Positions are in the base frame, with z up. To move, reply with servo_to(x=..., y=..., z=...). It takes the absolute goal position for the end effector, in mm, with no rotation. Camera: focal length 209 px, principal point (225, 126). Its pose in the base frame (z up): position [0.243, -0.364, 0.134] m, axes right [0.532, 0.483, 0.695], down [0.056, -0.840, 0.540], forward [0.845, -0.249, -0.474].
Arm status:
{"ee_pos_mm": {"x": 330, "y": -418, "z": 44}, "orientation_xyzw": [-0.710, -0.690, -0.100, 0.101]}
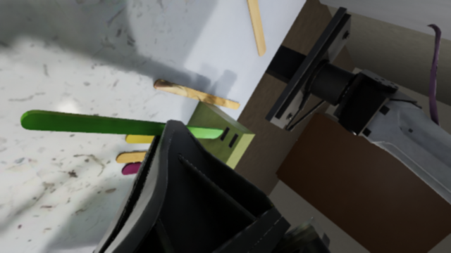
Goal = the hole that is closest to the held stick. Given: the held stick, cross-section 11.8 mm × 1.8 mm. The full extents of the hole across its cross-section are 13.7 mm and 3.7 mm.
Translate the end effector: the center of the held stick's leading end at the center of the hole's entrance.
servo_to(x=337, y=-418, z=45)
